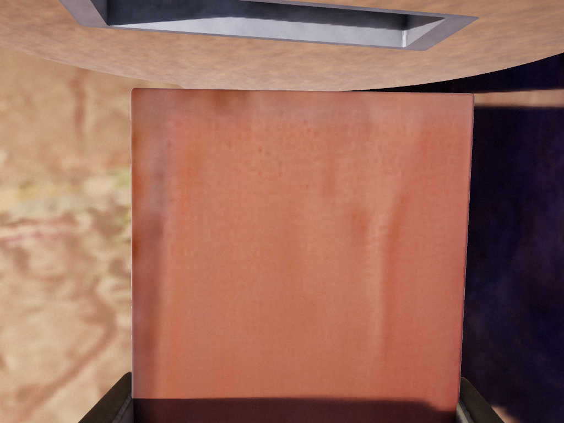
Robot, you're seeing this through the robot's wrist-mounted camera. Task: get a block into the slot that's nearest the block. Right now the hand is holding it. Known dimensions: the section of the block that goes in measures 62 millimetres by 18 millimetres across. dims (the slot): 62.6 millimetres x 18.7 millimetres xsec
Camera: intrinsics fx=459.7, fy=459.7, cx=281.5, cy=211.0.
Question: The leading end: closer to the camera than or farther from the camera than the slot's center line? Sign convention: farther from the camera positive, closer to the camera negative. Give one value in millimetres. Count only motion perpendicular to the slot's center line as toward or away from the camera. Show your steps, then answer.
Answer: Leading end at (300, 98), slot at (269, 22)
Gap along the axis ≈ 13.6 mm
Pushed straight in, it lands at (302, 28)
Its miss has a component of 5.2 px farther from the camera
Scale that way ≈ 1.77 px/mm
Offset = 5.2 / 1.77 = 2.9 mm
Answer: 2.9
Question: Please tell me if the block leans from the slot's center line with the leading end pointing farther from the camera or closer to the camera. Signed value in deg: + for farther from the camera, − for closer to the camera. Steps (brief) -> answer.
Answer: If it were straight, the block would be seen about 80° from end-on
It's seen about 80° from end-on
Its rear end leans 80 - 80 = 0°
Answer: 0
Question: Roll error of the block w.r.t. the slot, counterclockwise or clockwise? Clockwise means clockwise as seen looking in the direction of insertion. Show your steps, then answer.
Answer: Across its leading end, its midline runs from (145, 95) to (458, 100)
Matched to the slot, that would run from (138, 90) to (446, 105)
So it's rolled about 10° counterclockwise
Answer: counterclockwise
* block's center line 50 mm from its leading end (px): (295, 344)
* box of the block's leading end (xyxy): [129, 86, 476, 107]
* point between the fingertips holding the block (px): (293, 390)
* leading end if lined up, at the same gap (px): (267, 94)
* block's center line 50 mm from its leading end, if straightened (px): (294, 345)
